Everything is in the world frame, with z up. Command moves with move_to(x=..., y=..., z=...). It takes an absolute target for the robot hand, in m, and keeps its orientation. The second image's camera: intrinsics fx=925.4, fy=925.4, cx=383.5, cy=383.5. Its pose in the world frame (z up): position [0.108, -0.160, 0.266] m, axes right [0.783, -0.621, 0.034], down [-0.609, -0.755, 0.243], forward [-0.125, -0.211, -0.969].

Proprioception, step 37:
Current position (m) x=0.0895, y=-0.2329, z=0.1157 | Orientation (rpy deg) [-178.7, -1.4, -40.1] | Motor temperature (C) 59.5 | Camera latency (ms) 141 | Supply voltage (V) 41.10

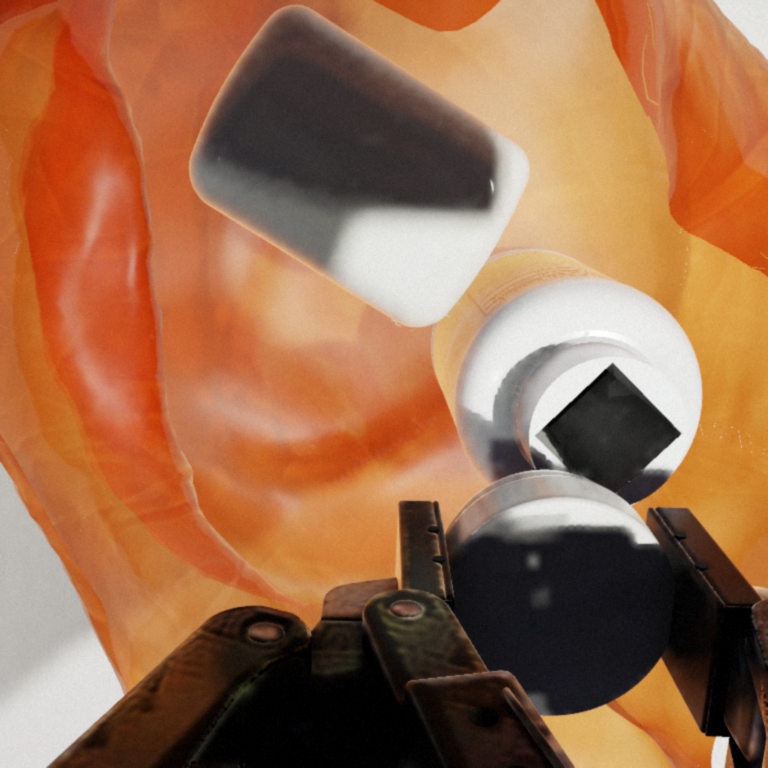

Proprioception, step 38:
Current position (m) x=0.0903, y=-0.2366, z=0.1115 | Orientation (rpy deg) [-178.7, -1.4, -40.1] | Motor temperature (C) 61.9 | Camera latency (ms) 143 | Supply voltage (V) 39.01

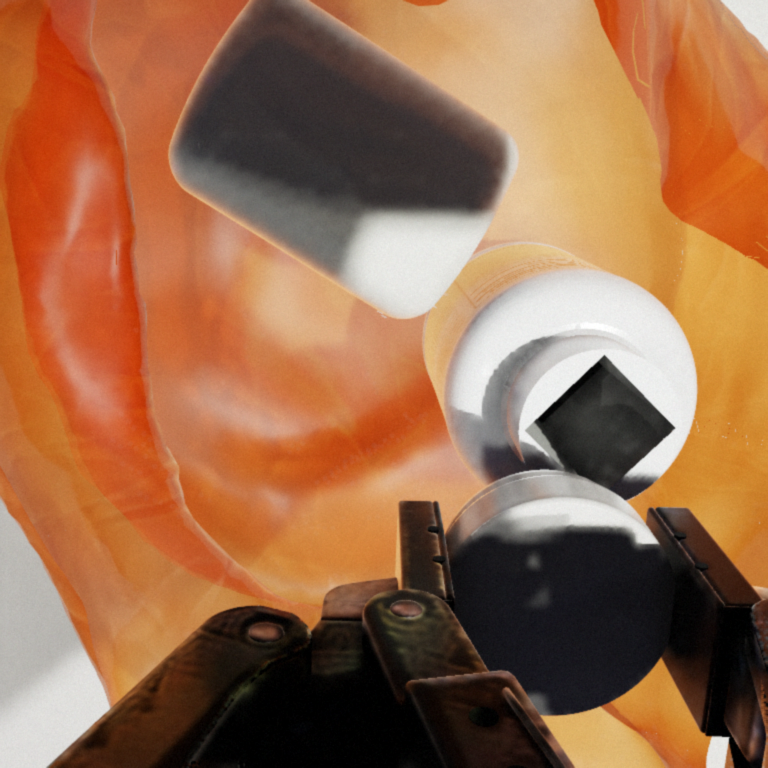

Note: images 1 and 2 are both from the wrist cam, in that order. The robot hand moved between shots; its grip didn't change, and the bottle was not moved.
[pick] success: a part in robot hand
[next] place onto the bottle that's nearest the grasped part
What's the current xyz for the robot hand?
x=0.0903, y=-0.2366, z=0.1115
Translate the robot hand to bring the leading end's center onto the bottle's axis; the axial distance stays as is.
move_to(x=0.1140, y=-0.2306, z=0.1115)
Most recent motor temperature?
61.9 C
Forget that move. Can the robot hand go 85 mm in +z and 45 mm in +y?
move_to(x=0.0903, y=-0.1916, z=0.1965)
